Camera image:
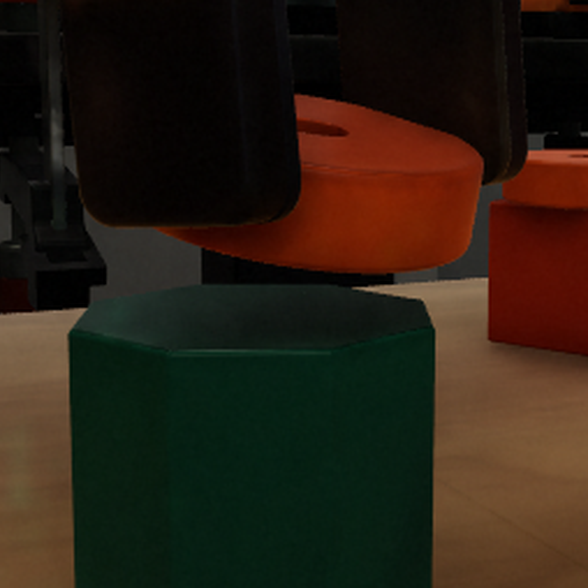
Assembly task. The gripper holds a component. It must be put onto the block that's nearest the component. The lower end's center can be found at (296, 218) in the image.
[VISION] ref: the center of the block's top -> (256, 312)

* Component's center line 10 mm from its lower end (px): (310, 126)
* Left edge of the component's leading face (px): (116, 193)
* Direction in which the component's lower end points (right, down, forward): [-0.19, 0.95, 0.26]
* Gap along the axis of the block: 10.4 mm
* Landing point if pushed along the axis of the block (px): (296, 315)
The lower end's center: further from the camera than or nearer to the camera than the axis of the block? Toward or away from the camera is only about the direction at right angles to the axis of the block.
Nearer
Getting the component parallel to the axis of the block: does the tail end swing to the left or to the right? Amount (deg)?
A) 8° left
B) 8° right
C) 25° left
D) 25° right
A
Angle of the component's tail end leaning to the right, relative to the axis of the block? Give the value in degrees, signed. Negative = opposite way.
8
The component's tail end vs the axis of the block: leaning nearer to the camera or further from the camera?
Nearer
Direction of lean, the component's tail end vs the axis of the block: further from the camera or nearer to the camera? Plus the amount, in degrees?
Nearer, 8°
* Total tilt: 12°
